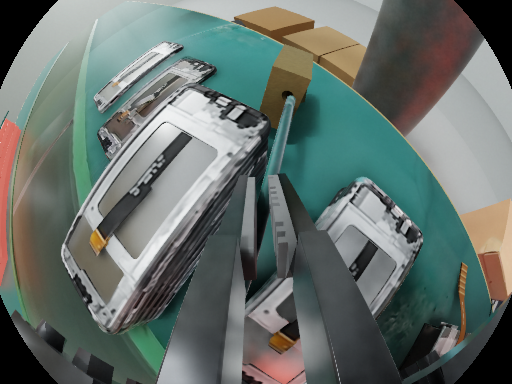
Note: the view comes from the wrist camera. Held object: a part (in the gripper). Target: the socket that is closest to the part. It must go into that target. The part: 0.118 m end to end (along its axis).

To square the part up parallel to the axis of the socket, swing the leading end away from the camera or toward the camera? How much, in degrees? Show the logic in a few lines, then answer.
If it were straight, the part would be seen about 32° from end-on
It's seen about 38° from end-on
Its back end leans 38 - 32 = 6° away from the camera, so its leading end points toward the camera
Answer: away, 6°
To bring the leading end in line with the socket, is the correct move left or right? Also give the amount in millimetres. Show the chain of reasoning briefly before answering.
Leading end at (291, 98), socket at (287, 96)
Gap along the axis ≈ 4.3 mm
Pushed straight in, it lands at (292, 95)
Its miss has a component of 4.2 px right
Scale that way ≈ 1.59 px/mm
Offset = 4.2 / 1.59 = 2.6 mm
Answer: left, 2.6 mm
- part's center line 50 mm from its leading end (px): (275, 165)
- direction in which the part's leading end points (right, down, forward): [0.26, -0.89, 0.37]
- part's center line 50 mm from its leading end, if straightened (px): (276, 158)
